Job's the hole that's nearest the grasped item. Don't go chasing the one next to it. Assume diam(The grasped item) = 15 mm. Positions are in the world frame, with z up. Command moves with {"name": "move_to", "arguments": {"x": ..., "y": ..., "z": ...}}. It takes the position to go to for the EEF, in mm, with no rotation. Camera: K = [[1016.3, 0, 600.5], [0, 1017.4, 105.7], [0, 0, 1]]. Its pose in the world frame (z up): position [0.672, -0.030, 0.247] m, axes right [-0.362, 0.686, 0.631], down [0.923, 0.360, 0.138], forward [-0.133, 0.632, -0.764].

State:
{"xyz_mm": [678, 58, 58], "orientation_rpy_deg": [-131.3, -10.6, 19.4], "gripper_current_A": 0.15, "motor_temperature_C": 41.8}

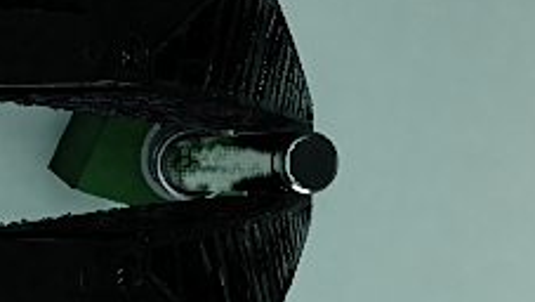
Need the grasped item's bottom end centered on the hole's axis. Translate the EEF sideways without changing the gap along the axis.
{"name": "move_to", "arguments": {"x": 677, "y": 61, "z": 58}}
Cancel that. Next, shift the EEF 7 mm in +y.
{"name": "move_to", "arguments": {"x": 678, "y": 65, "z": 58}}
